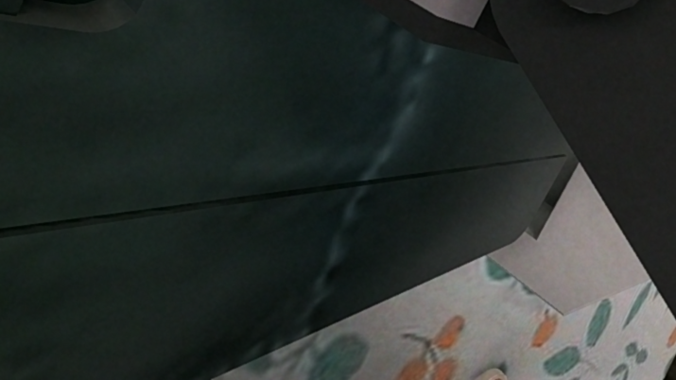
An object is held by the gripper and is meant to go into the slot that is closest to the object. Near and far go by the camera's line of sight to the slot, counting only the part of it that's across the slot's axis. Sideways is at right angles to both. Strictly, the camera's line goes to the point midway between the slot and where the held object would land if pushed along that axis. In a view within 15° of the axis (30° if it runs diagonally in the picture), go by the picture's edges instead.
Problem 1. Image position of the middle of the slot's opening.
x=557, y=138

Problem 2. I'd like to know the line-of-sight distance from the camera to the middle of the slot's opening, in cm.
16.6 cm

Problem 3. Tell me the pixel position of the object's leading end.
x=549, y=140

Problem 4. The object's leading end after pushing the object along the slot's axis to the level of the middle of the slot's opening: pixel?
x=552, y=138

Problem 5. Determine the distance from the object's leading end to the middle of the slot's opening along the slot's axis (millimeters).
4 mm

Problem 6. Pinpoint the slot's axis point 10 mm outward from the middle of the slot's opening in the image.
x=547, y=143

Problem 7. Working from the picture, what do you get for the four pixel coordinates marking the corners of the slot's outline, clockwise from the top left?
x=578, y=32, x=634, y=62, x=536, y=240, x=488, y=205

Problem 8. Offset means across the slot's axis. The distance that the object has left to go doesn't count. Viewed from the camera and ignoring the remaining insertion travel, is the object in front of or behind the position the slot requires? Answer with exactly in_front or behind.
behind

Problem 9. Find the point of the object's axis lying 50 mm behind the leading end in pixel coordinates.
x=466, y=145

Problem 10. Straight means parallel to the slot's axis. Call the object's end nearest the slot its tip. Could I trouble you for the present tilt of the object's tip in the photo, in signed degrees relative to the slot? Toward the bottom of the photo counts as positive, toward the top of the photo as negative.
+9°

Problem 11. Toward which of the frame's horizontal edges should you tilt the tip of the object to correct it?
Toward the top edge

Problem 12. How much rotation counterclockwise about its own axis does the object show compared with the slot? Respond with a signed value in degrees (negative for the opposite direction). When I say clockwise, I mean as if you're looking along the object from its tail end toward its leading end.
0

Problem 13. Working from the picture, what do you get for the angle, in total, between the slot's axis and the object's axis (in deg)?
9°
